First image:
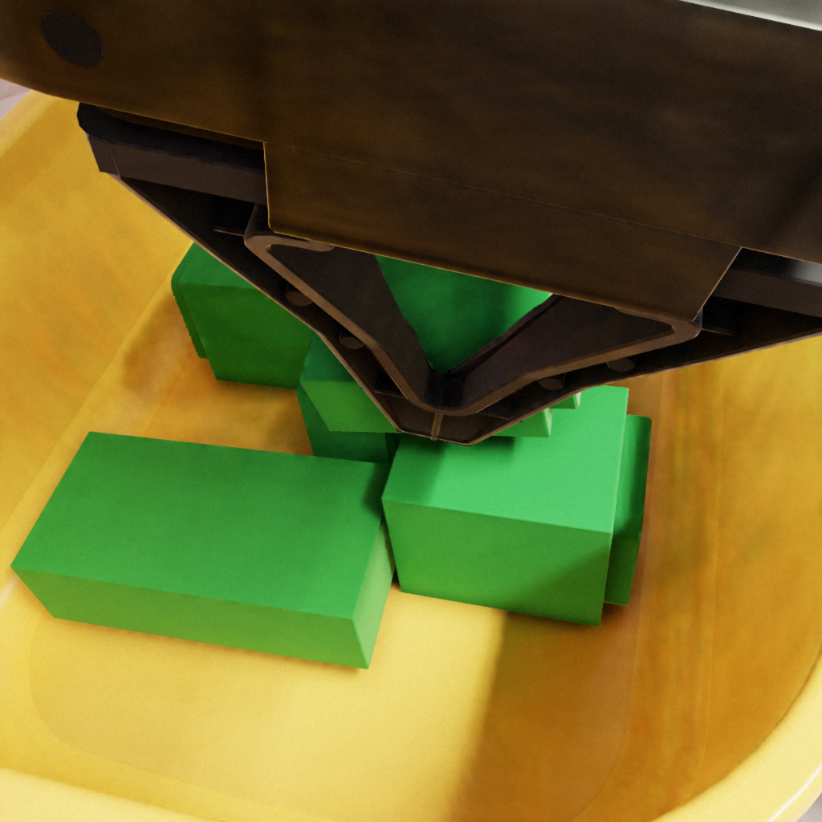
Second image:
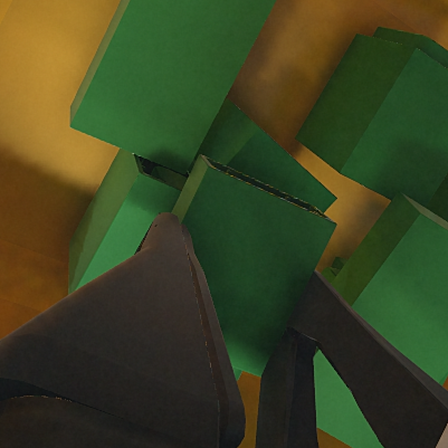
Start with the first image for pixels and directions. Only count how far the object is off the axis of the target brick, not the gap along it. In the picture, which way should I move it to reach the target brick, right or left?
right
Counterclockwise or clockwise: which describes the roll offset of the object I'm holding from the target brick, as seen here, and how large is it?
Counterclockwise, 2°.
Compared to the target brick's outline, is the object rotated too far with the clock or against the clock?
against
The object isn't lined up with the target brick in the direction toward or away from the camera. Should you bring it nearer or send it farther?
Nearer
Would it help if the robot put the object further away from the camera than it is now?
No
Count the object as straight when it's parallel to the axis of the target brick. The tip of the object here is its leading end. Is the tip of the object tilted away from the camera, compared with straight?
Yes
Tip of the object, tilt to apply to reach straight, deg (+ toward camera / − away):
8°
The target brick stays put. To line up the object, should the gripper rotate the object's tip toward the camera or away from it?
Rotate the tip 8° toward the camera.
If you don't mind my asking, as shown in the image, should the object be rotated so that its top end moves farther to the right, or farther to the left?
Its top end should move 8° farther to the right.
